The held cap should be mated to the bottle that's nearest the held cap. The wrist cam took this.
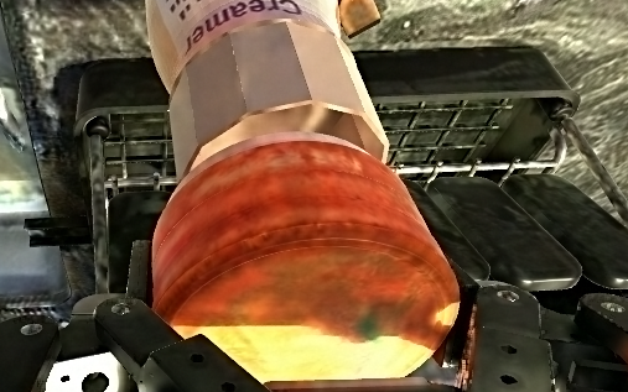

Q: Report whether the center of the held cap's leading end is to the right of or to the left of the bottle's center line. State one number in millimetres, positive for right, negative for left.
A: -5

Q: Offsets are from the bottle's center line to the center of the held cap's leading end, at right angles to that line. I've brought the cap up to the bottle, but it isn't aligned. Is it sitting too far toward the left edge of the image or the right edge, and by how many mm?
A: The left edge, 5 mm

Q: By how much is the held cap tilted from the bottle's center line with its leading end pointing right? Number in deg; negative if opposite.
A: 0

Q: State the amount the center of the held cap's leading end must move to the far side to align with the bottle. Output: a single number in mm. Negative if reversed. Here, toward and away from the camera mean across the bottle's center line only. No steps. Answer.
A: 4

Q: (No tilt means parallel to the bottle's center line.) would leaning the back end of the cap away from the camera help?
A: yes

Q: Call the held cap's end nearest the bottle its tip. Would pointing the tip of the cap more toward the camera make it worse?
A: No
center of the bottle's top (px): (281, 182)
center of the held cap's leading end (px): (275, 230)
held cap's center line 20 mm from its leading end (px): (287, 283)
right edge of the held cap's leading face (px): (397, 200)
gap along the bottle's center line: 20 mm
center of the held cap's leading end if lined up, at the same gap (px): (295, 234)
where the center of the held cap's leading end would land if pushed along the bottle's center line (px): (263, 177)
